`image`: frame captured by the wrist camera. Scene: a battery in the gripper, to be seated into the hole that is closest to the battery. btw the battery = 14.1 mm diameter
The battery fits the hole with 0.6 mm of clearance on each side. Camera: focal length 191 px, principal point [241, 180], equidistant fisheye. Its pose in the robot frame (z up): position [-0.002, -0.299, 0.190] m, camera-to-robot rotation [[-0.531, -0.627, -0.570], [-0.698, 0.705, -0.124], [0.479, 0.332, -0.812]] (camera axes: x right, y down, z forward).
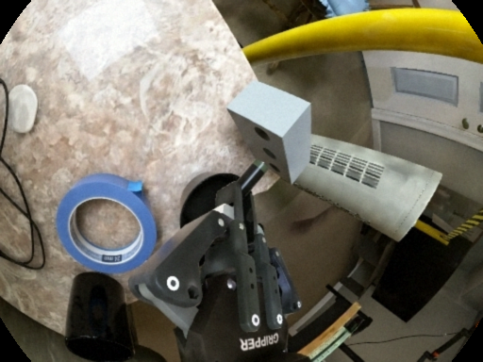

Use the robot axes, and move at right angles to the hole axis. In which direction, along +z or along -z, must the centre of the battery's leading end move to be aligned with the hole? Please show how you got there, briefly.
Move right ≈ -0.8 mm, along [-0.80, -0.08, 0.60]
Move to the far side ≈ 8.2 mm, along [-0.60, -0.06, -0.80]
z: -0.8 × 0.6 + 8.2 × -0.8 = -7.0 mm
Answer: -z
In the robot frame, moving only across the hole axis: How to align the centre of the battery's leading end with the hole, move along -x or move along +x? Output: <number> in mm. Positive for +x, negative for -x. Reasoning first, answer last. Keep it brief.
Move right ≈ -0.8 mm, along [-0.80, -0.08, 0.60]
Move to the far side ≈ 8.2 mm, along [-0.60, -0.06, -0.80]
x: -0.8 × -0.8 + 8.2 × -0.6 = -4.3 mm
Answer: -4.3
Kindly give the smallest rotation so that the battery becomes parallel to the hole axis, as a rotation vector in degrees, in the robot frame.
[1, 0, -1]
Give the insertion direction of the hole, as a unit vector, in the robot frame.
[0.10, -1.00, 0.00]
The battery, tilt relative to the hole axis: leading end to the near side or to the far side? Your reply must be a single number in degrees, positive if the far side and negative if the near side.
-2
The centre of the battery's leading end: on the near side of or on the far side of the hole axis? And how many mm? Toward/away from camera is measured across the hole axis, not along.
Can't tell exactly from this view: probably between 12.0 mm to the near side and 3.0 mm to the far side. A closer look or another angle would help.
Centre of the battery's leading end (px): [263, 162]
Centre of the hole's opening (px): [269, 153]
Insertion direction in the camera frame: [0.64, -0.76, 0.07]
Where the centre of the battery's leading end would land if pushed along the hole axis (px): [271, 152]
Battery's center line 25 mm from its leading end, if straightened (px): [244, 185]
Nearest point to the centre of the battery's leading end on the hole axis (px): [261, 163]
